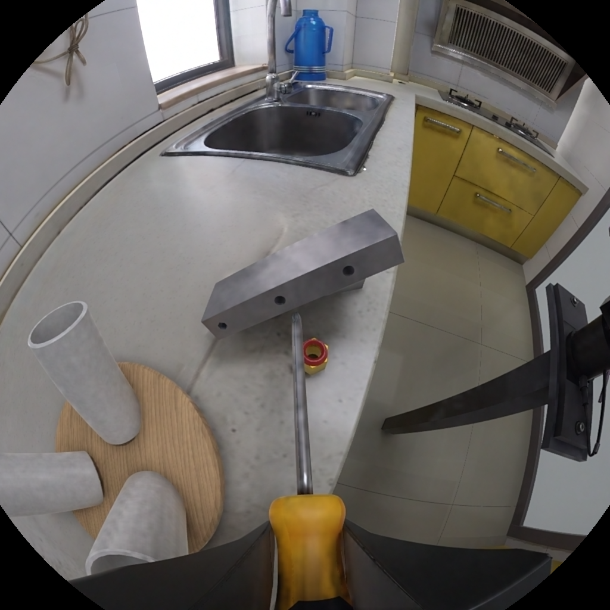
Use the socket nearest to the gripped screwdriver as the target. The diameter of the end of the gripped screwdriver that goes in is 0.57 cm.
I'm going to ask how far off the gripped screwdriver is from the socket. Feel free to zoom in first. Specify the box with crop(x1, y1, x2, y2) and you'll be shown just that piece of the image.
crop(240, 270, 340, 370)
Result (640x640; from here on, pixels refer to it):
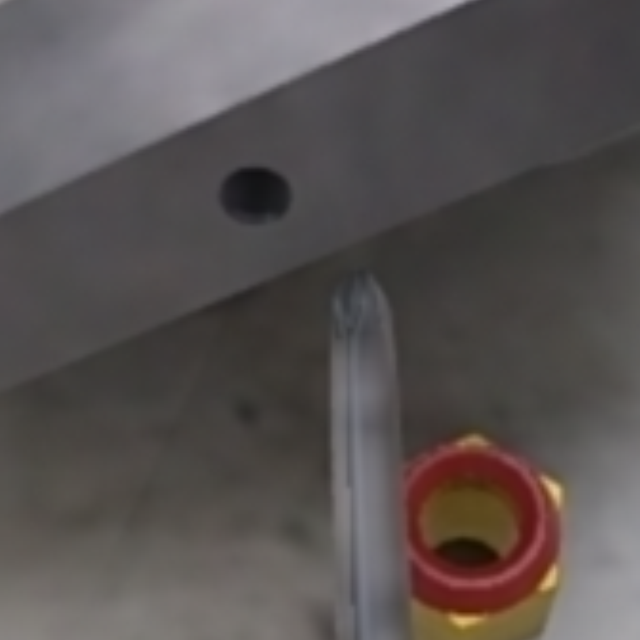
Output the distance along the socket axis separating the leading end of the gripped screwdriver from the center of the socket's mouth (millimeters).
5 mm
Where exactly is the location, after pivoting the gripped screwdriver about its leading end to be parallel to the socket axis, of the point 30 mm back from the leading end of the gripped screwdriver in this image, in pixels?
(372, 508)
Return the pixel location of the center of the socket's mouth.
(255, 196)
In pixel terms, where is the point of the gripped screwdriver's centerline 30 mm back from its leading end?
(369, 510)
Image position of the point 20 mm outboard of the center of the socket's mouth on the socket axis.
(251, 339)
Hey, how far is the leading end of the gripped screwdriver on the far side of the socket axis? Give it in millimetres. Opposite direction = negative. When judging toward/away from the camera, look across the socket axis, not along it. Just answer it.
+5
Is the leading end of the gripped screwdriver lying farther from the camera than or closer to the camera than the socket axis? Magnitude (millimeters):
Farther, 5 mm
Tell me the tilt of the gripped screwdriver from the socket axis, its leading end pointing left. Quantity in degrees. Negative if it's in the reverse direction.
0
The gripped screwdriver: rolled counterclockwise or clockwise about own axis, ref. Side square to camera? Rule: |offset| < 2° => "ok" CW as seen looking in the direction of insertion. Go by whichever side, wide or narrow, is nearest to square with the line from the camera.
Counterclockwise
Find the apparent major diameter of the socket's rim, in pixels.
74 px
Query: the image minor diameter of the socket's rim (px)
59 px
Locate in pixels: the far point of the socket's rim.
(256, 225)
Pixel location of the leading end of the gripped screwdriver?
(359, 268)
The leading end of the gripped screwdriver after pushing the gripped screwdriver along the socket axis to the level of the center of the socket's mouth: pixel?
(358, 235)
